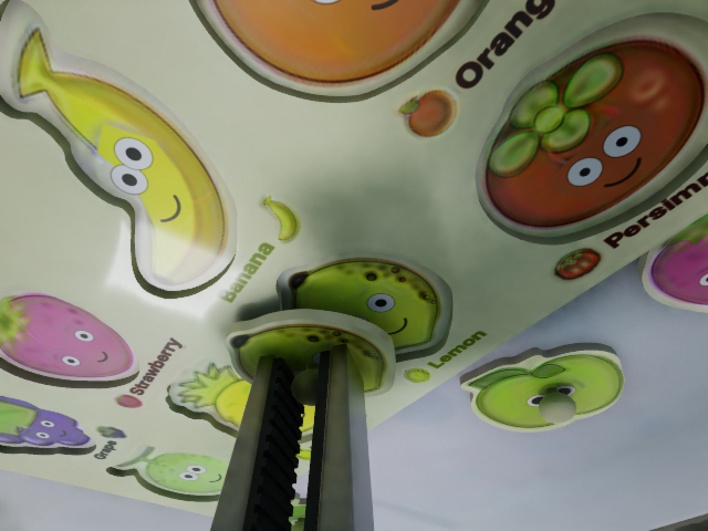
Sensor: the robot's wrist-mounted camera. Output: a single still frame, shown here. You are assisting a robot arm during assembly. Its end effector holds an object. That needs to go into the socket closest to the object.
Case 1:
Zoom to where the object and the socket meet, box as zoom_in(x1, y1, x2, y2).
zoom_in(140, 90, 580, 530)
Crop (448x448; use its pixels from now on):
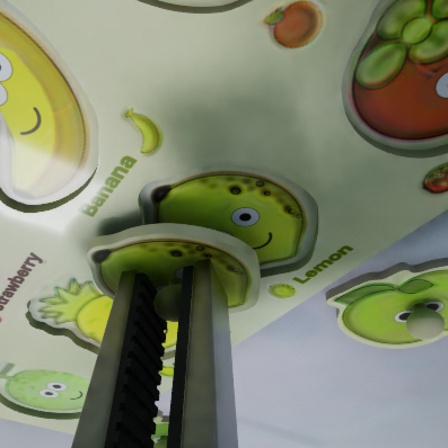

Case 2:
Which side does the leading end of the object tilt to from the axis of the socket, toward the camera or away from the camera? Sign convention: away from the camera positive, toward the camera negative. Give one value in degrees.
-4.9

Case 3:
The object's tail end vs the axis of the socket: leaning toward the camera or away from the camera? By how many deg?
4.9 degrees away

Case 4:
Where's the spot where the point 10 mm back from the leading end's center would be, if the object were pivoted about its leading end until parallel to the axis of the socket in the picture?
(175, 300)

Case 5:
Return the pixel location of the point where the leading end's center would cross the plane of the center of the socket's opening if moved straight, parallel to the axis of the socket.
(178, 257)

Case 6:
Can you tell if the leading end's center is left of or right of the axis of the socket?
Left

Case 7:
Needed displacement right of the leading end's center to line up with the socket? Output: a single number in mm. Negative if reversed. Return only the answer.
15.4

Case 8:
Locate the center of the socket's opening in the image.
(230, 228)

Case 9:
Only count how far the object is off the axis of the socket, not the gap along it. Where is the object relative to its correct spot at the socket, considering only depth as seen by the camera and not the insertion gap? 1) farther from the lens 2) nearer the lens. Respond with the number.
1

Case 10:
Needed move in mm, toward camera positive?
14.3 mm

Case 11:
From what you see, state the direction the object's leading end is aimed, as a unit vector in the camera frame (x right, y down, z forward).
[0.00, -0.75, 0.66]

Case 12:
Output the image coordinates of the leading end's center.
(177, 271)
